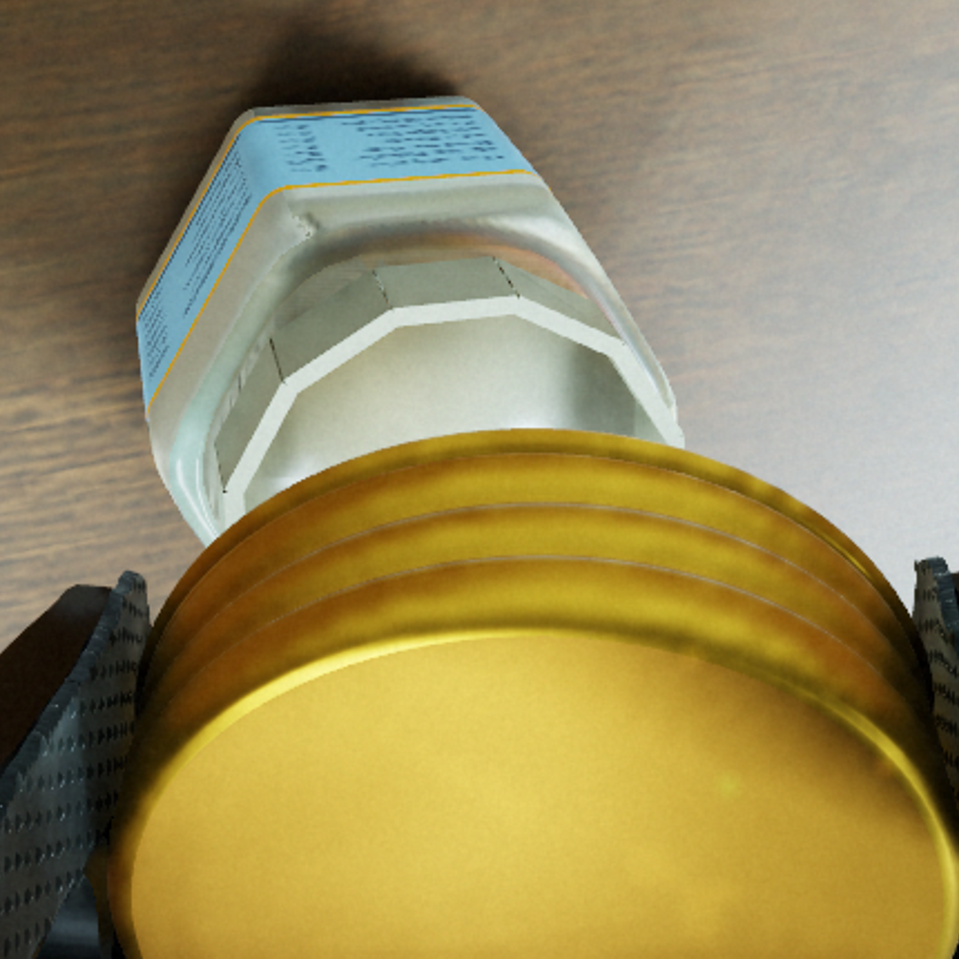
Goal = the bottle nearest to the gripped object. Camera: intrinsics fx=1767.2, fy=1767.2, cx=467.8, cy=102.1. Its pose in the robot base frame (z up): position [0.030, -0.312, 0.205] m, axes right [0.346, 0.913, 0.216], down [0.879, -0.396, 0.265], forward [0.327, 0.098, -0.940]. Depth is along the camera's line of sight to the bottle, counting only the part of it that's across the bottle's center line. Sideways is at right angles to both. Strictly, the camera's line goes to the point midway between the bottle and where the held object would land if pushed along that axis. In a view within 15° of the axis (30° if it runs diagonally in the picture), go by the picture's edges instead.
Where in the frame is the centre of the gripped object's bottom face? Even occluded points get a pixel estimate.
(532, 730)

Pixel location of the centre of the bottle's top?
(461, 518)

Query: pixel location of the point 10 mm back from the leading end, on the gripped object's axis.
(534, 901)

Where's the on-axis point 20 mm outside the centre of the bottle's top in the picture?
(528, 673)

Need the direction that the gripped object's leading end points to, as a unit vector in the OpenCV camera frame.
[0.02, -0.49, 0.87]

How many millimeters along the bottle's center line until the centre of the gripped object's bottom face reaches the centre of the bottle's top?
37 mm

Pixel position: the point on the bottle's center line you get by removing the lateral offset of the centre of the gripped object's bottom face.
(609, 856)

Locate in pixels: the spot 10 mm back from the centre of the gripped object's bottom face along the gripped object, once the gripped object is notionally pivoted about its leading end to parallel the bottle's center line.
(586, 859)

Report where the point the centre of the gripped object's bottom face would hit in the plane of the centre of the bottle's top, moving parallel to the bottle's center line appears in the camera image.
(402, 419)

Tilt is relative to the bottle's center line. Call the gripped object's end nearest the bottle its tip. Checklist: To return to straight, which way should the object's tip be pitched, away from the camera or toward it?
The tip should be pitched 8° away from the camera.

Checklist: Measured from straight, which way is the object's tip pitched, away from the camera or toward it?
The tip is pitched 8° toward the camera.

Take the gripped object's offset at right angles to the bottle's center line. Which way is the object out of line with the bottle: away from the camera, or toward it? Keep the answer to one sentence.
It is out of line toward the camera.

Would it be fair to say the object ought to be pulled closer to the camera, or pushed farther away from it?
pushed

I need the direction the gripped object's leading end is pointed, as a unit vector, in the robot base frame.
[-0.14, 0.30, -0.94]

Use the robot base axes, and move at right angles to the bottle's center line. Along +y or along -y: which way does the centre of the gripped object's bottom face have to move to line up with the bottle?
+y

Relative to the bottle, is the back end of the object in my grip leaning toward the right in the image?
No

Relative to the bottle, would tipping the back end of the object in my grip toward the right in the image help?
Yes

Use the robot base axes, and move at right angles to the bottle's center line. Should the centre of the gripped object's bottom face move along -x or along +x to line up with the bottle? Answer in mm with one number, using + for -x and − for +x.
-9

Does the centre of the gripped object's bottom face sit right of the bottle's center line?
No

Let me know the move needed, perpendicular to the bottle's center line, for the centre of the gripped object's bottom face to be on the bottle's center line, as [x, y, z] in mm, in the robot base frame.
[9.4, 1.1, 0.0]

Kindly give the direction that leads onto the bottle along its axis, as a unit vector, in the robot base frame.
[0.00, 0.00, -1.00]
